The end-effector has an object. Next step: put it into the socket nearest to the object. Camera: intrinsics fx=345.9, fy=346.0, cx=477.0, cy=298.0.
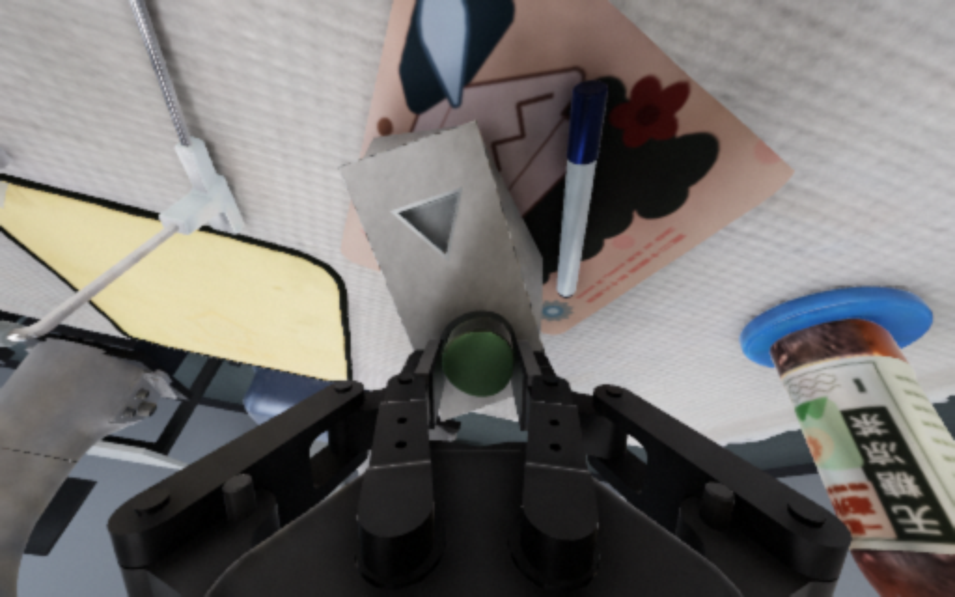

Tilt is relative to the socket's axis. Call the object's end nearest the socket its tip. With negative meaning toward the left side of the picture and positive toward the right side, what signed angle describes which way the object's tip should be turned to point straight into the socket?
-6°
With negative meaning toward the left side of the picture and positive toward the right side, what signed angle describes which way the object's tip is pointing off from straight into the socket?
+6°
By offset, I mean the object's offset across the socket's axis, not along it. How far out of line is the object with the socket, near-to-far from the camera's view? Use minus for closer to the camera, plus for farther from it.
-1.6 mm
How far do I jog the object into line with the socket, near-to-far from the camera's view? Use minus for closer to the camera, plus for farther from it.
+1.6 mm
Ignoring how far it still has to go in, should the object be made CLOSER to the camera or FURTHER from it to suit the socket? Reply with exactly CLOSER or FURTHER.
FURTHER
